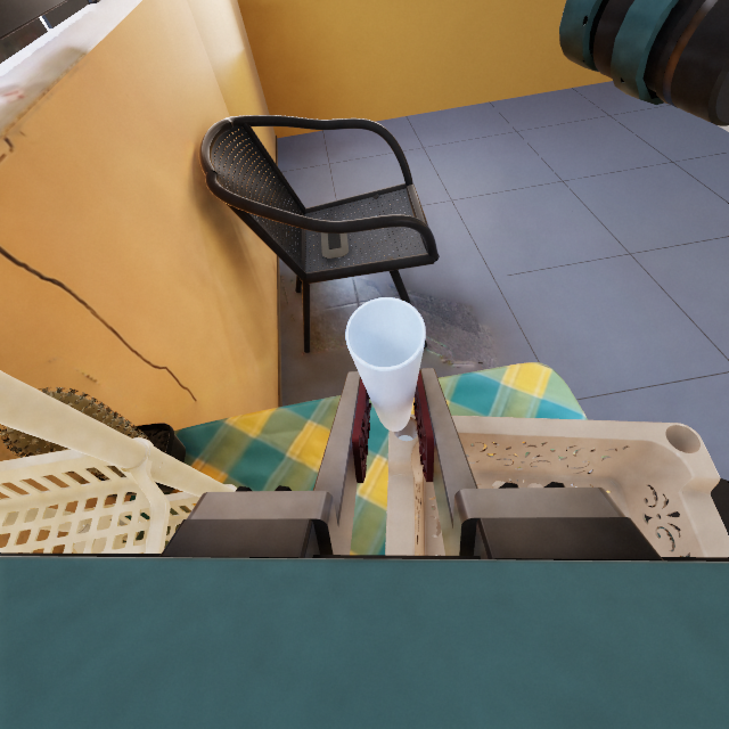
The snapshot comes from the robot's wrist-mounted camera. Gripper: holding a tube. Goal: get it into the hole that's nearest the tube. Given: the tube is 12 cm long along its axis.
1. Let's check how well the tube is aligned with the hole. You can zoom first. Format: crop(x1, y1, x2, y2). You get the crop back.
crop(360, 360, 500, 500)
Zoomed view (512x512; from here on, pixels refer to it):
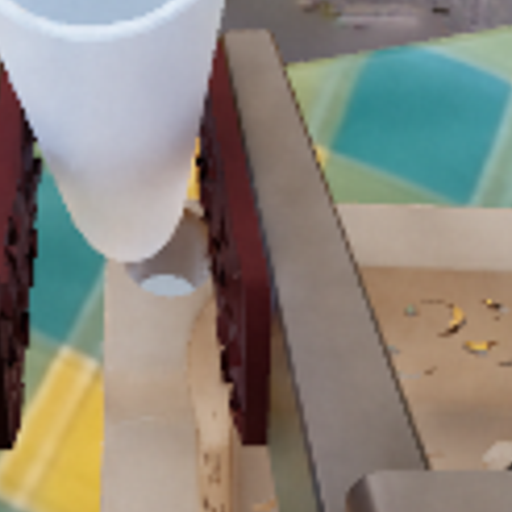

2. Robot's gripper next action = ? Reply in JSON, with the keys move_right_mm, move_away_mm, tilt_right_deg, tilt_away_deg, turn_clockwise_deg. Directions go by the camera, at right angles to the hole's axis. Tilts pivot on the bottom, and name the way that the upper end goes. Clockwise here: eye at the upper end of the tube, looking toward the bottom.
{"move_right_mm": 6.7, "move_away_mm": 0.6, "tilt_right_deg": 0, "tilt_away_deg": 14, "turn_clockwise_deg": 0}

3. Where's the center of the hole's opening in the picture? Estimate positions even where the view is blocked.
(168, 249)

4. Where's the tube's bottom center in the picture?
(127, 213)

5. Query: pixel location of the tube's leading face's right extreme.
(176, 214)

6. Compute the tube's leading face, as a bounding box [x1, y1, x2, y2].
[79, 165, 176, 262]

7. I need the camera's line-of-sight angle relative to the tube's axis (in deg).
9.1

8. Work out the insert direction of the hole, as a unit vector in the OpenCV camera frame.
[0.09, 0.53, 0.84]

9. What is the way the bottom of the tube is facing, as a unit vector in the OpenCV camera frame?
[0.11, 0.32, 0.94]

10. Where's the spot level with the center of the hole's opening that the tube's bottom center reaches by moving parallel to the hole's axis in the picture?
(128, 250)

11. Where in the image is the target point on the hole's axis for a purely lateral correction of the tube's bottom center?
(170, 211)

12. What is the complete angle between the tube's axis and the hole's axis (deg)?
13.8
